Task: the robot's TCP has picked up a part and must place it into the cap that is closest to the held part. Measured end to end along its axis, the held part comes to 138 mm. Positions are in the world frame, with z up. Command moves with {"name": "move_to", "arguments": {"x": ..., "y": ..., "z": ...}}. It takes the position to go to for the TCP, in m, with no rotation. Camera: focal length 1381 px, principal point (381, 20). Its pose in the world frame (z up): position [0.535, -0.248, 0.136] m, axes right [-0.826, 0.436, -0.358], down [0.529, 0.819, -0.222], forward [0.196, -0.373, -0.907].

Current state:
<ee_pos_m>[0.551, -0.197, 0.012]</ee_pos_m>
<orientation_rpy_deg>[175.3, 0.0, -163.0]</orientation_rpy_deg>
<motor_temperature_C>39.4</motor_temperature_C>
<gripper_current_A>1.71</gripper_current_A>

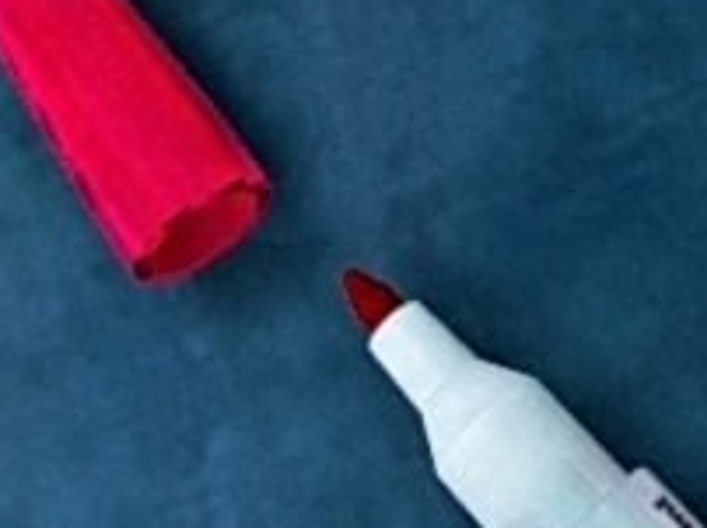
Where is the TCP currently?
[0.551, -0.197, 0.012]

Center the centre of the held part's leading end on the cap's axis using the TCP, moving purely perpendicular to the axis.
{"name": "move_to", "arguments": {"x": 0.561, "y": -0.195, "z": 0.011}}

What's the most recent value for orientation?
[175.3, 0.0, -163.0]
